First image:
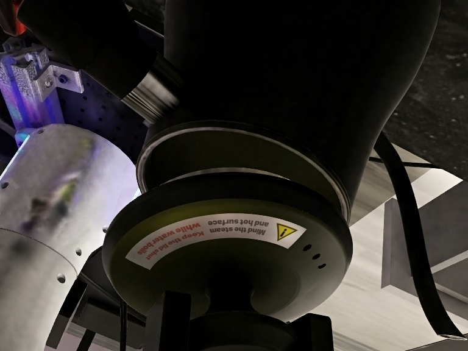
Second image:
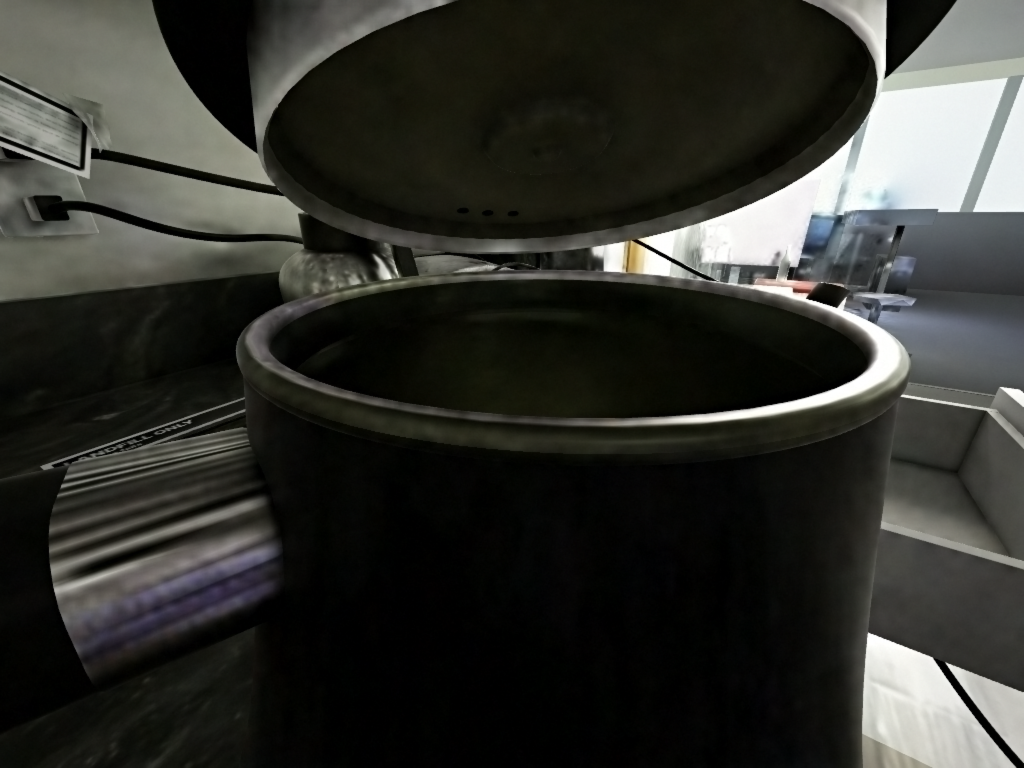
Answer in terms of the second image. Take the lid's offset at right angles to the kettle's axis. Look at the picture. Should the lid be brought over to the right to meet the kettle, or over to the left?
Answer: right
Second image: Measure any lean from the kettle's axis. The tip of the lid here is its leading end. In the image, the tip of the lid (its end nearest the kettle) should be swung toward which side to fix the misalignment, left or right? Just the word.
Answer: left
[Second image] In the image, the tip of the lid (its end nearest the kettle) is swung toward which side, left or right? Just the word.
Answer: right
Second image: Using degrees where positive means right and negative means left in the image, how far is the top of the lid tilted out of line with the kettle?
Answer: -4.8°
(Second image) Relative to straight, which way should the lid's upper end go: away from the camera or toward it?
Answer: Its upper end should go toward the camera.
